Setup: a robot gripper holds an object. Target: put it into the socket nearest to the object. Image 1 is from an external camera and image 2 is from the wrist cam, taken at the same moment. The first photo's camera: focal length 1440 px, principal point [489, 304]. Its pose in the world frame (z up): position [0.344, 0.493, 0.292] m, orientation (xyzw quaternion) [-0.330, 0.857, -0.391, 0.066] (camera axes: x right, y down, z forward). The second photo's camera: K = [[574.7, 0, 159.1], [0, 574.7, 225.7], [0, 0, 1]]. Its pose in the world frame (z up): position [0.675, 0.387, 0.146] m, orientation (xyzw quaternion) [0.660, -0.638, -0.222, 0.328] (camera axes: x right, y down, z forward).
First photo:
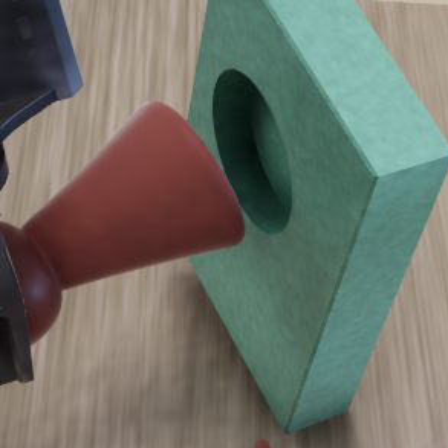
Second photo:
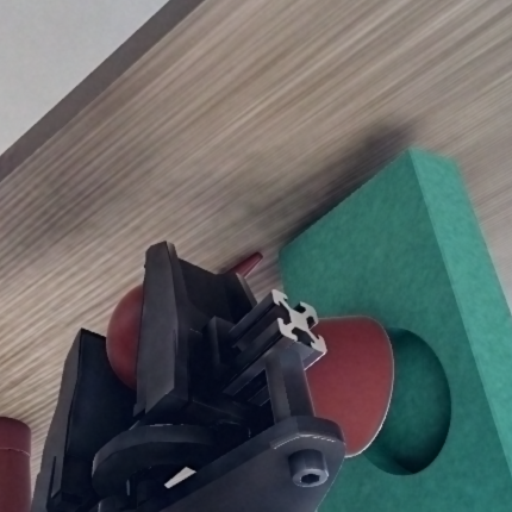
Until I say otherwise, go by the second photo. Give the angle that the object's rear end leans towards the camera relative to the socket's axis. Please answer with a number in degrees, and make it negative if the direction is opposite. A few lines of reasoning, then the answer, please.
If it were straight, the object would be seen about 49° from end-on
It's seen about 63° from end-on
Its rear end leans 63 - 49 = 14° away from the camera, so its leading end points towards the camera
=> -14

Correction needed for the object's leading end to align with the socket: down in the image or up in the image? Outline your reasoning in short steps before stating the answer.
Leading end at [357, 386], socket at [391, 398]
Gap along the axis ≈ 12.2 mm
Pushed straight in, it lands at [391, 389]
Its miss has a component of 9.1 px up in the image
Scale that way ≈ 3.64 px/mm
Offset = 9.1 / 3.64 = 2.5 mm
=> Down

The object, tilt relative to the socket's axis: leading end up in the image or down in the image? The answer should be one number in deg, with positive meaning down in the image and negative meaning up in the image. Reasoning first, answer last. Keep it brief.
Leading end at [357, 386]
50 mm back along its center line: [186, 338]
If it were straight, that would be at [196, 369]
The difference has a component of 31.4 px up in the image
At about 3.96 px/mm, that's 31.4 / 3.96 = 7.9 mm
Its rear end leans asin(7.9 / 50) = 9° that way, so its leading end points down in the image
=> 9

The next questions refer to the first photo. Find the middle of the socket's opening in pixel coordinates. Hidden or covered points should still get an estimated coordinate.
[250, 153]

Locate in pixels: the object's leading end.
[200, 169]

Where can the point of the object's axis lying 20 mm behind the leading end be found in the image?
[127, 214]

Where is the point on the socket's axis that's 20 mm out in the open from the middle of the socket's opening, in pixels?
[171, 174]

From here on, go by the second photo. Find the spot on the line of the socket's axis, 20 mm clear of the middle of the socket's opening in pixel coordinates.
[334, 393]

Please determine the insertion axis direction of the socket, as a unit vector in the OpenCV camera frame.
[0.92, 0.18, 0.36]

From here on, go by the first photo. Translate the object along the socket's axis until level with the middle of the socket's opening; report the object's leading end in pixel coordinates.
[247, 156]

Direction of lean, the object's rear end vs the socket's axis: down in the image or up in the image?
Down

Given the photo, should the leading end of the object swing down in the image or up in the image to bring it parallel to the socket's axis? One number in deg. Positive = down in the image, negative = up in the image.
15
